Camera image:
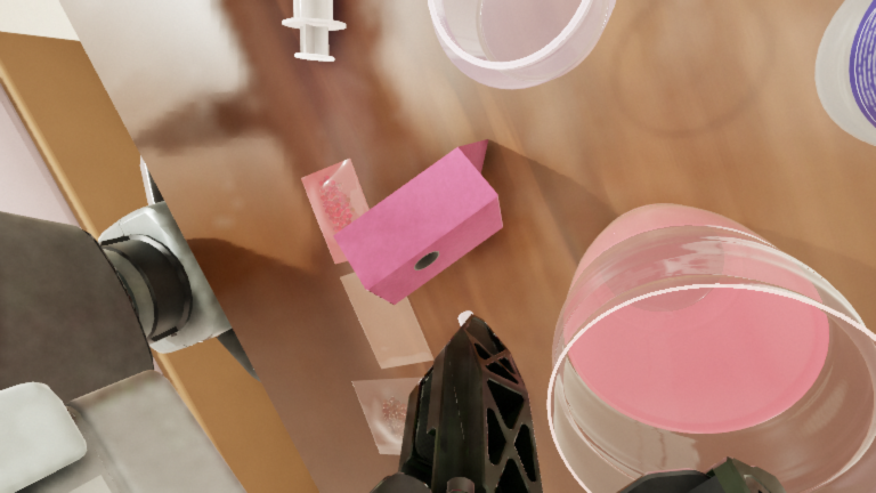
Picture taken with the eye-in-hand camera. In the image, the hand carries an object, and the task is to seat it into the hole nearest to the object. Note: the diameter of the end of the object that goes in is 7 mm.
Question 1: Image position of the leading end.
x=464, y=314
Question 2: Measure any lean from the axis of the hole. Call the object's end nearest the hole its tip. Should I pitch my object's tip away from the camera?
No.
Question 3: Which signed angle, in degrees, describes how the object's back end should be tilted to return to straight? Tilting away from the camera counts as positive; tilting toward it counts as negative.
+13°
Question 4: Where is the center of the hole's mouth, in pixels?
x=426, y=260
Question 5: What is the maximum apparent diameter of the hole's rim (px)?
28 px
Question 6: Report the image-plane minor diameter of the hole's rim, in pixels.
10 px
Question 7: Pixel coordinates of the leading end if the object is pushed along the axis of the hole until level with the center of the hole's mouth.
x=429, y=264
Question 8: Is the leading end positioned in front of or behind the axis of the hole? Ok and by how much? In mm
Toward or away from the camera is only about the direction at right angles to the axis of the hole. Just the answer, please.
behind, 5.0 mm
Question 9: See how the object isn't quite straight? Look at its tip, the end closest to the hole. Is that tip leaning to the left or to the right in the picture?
Right
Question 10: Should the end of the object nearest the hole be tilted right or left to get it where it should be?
left
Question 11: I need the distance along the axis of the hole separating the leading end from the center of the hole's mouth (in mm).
25.1 mm
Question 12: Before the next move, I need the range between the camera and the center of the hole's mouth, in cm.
16.3 cm
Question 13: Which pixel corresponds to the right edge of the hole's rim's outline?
x=438, y=252
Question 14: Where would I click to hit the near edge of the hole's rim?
x=423, y=256
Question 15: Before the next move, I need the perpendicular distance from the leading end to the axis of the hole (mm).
5.0 mm
